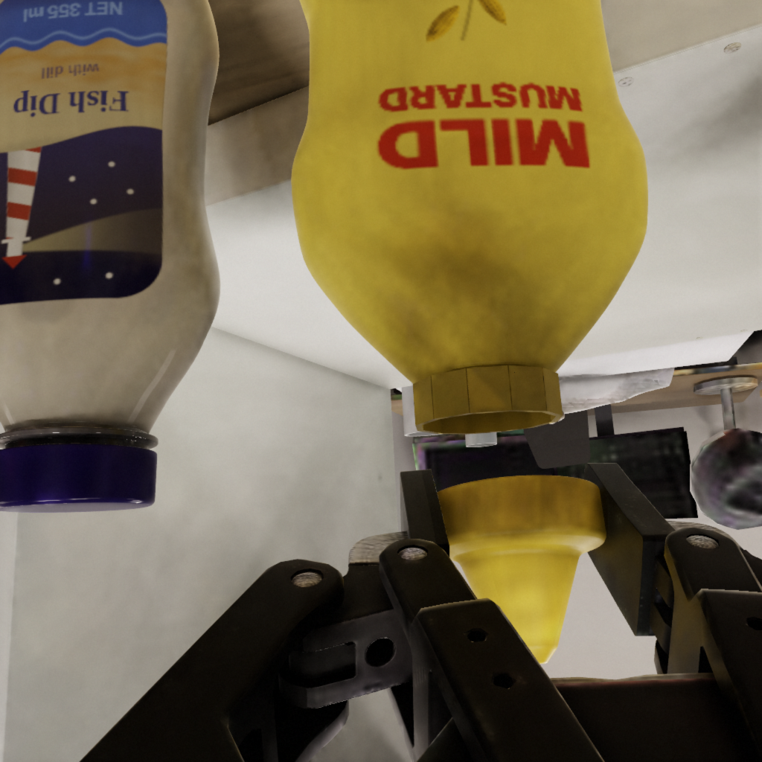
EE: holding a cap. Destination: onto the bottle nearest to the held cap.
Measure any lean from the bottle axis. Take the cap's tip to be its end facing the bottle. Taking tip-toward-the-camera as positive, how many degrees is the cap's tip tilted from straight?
-10.2 degrees

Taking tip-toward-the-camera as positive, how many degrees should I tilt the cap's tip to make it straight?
10.2 degrees

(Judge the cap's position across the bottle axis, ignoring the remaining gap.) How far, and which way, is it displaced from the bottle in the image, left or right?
4 mm right

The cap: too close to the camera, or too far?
Too far

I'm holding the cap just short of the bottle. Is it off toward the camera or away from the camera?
It's off away from the camera.

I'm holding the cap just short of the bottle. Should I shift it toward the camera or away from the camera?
I should shift it toward the camera.
